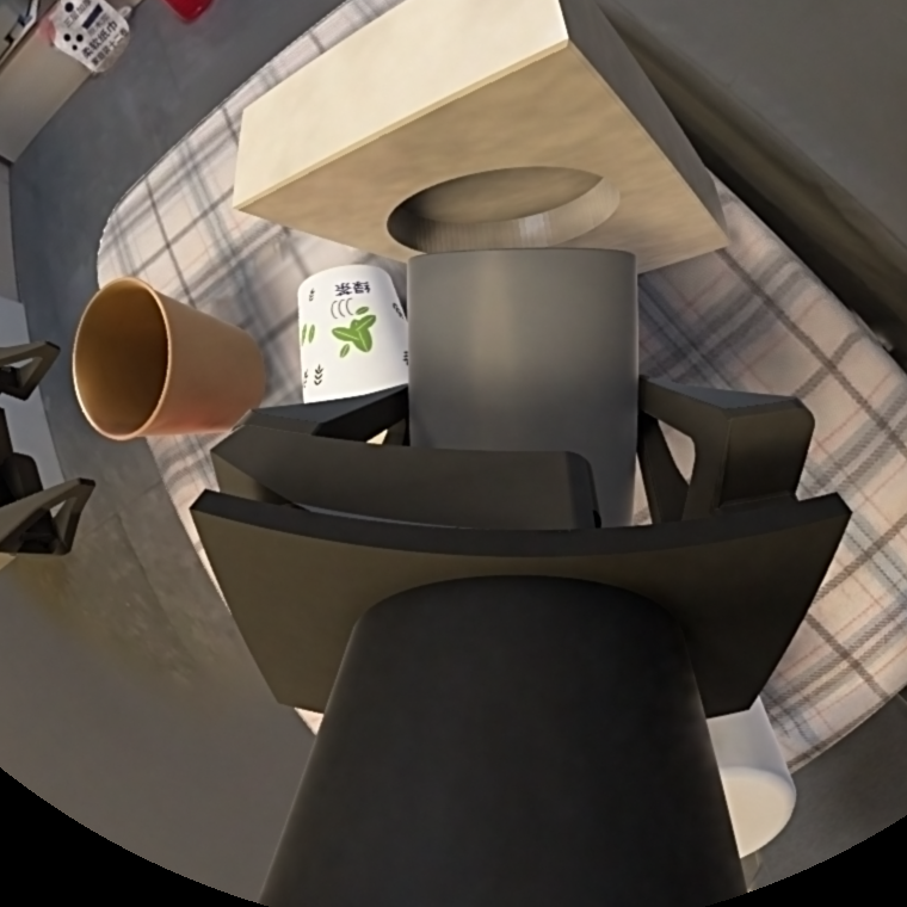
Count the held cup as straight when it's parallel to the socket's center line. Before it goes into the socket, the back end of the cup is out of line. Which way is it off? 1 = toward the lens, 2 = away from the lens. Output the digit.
2
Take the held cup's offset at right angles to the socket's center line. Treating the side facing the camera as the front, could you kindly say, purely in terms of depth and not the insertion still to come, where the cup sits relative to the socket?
Behind it
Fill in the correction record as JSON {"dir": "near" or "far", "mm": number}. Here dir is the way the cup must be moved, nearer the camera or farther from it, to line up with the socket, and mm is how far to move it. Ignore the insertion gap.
{"dir": "near", "mm": 8.0}
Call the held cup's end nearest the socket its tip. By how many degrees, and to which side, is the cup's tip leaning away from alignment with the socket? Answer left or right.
7.1 degrees, right
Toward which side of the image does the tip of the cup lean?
Right
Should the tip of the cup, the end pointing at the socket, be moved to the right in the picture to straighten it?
No
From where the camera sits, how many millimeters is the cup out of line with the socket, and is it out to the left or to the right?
3.6 mm, to the right
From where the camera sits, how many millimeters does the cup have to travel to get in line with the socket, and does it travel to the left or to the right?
3.6 mm, to the left
